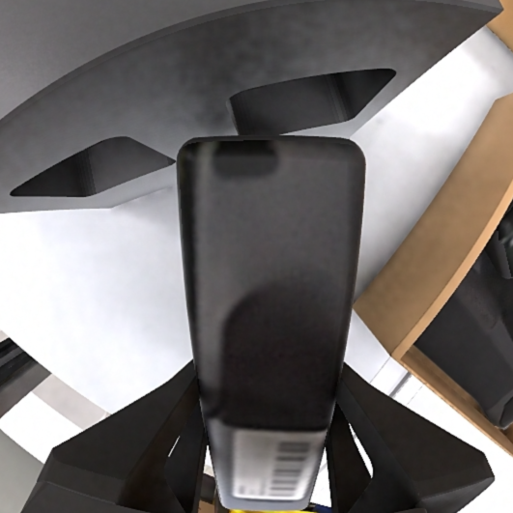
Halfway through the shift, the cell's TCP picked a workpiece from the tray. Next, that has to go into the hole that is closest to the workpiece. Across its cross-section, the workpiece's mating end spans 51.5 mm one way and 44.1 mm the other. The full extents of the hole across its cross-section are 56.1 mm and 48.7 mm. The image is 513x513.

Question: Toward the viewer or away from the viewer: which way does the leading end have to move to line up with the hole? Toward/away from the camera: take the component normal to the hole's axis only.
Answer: Away
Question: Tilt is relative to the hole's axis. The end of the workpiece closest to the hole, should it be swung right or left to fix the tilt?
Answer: It should be swung left.
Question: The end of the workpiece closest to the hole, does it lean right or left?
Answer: It leans right.
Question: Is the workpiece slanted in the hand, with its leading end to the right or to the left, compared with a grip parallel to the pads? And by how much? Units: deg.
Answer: 1.2° left
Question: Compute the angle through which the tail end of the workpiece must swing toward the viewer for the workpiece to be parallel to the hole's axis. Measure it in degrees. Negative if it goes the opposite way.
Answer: 7.0
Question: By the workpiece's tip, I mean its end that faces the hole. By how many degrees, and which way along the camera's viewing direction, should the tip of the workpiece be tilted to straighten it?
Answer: 7.0° away from the camera
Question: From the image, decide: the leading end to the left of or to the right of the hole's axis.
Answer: Left
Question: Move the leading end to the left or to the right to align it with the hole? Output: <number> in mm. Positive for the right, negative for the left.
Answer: 13.5
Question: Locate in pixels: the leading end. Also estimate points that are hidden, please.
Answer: (269, 141)
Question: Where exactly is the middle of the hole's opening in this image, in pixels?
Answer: (305, 109)
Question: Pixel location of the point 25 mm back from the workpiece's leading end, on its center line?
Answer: (269, 225)
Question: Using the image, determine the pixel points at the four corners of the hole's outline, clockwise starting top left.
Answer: (221, 96), (403, 67), (351, 121), (241, 144)
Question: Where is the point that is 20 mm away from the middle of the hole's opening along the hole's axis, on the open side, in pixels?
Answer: (321, 165)
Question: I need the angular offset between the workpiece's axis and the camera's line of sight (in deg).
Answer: 85.5
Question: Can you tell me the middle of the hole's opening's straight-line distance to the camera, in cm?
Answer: 10.6 cm
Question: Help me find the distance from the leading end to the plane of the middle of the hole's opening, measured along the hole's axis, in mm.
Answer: 11.0
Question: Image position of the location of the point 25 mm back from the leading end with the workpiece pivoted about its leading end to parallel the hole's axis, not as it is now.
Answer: (290, 224)
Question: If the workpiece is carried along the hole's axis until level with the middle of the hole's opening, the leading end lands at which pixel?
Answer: (260, 108)
